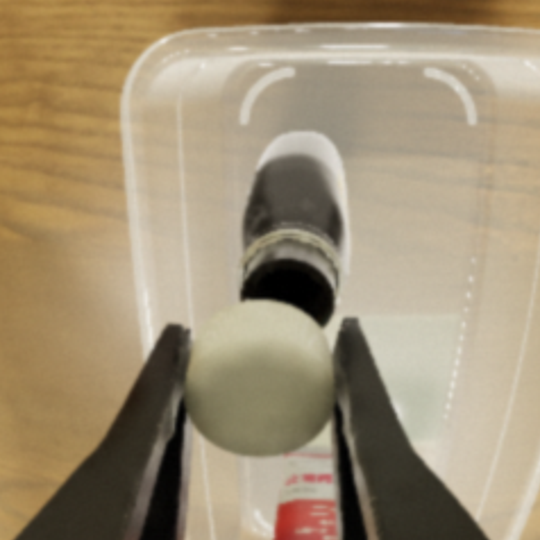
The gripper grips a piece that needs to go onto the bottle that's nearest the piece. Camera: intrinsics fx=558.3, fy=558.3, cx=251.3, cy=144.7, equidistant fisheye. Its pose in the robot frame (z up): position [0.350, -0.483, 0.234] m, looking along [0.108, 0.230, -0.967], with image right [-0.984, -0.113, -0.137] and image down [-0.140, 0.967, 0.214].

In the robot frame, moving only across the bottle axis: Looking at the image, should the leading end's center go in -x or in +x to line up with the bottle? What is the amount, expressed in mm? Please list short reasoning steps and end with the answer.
Move right ≈ 3.3 mm, along [-1.00, 0.03, 0.00]
Move away from the camera ≈ -0.5 mm, along [0.03, 1.00, 0.00]
x: 3.3 × -1.0 + -0.5 × 0.03 = -3.3 mm
Answer: 3.3 mm -x
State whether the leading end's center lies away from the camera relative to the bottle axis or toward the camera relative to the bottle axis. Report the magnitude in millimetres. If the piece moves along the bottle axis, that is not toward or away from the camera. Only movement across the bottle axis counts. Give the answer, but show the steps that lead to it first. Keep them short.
Leading end at x=261, y=361, bottle at x=287, y=302
Gap along the axis ≈ 26.7 mm
Pushed straight on, it lands at x=273, y=302
Its miss has a component of 1.7 px away from the camera
Scale that way ≈ 3.43 px/mm
Offset = 1.7 / 3.43 = 0.5 mm
Answer: 0.5 mm away
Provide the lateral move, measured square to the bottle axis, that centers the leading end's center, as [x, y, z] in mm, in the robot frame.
[-3.3, -0.4, 0.0]
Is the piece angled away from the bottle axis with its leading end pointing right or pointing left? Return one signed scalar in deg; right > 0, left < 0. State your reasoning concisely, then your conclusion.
Leading end at x=261, y=361
10 mm back along its center line: x=259, y=387
If it were straight, that would be at x=254, y=389
The difference has a component of 4.8 px right
At about 5.13 px/mm, that's 4.8 / 5.13 = 0.9 mm
Its tail end leans asin(0.9 / 10) = 5° that way, so its leading end points left
Answer: -5
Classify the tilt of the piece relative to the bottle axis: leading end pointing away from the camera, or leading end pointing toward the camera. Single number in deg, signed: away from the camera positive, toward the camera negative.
3
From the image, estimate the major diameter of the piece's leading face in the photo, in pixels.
140
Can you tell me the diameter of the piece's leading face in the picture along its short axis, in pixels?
115
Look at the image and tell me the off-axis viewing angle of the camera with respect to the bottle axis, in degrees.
29
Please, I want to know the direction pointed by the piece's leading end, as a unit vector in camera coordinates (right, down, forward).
[0.04, -0.18, 0.98]
